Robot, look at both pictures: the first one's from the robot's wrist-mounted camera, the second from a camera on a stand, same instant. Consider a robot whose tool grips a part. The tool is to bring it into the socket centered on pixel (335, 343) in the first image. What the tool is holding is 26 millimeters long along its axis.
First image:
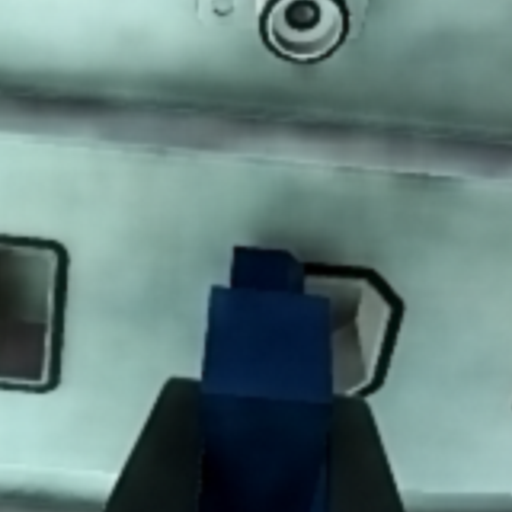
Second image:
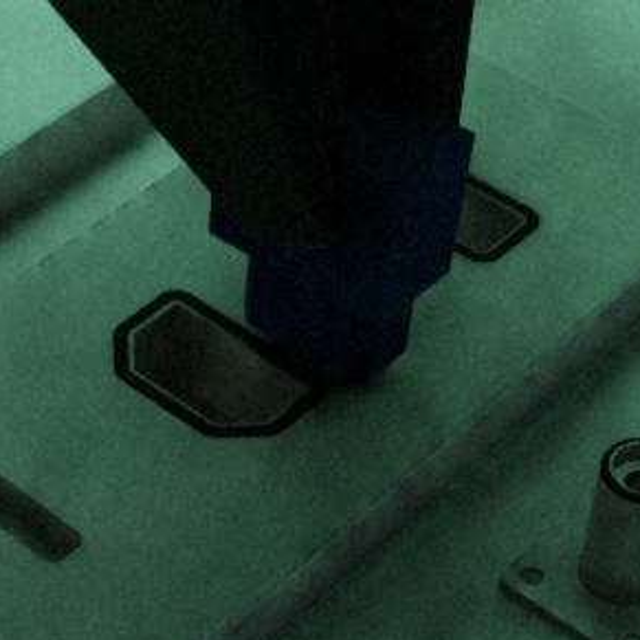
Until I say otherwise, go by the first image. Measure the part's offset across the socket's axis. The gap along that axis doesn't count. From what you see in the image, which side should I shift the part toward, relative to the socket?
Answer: The right
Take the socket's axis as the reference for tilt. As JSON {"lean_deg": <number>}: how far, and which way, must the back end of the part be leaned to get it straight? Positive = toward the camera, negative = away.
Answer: {"lean_deg": -2}
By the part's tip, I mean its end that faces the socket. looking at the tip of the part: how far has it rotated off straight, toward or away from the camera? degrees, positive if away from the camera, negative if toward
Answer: +2°
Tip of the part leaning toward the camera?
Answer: No
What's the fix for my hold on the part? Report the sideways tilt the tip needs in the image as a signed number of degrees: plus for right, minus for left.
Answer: -5°
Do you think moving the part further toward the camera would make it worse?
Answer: Yes
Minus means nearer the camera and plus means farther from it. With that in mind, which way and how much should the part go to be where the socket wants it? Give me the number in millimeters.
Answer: +8.7 mm
